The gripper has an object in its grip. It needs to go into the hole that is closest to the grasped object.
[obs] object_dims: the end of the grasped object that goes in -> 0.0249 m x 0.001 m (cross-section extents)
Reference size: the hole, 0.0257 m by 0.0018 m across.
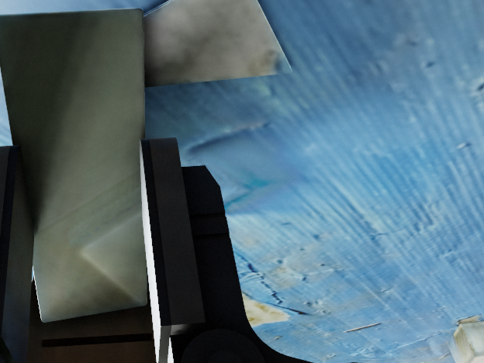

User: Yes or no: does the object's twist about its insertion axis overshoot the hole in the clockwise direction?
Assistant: No
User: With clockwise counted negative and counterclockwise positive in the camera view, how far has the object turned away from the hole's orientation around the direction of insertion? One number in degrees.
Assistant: +7°
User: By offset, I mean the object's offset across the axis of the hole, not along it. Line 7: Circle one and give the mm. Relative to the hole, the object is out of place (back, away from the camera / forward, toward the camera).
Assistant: Back, away from the camera, 4.1 mm
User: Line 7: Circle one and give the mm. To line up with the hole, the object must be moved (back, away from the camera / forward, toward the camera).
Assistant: Forward, toward the camera, 4.1 mm
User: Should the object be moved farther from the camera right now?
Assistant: No
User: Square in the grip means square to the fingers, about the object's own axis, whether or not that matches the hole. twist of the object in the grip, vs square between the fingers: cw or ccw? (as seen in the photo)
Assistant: ccw
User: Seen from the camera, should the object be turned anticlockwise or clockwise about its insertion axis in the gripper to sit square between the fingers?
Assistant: Clockwise
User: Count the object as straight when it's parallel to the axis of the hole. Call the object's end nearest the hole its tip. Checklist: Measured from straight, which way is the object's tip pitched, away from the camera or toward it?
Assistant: The tip is pitched 23° toward the camera.
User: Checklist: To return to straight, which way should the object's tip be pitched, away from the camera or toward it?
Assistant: The tip should be pitched 23° away from the camera.
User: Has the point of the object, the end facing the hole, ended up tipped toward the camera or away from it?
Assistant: Toward the camera
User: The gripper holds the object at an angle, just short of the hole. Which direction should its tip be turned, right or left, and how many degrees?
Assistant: Right, 6 degrees
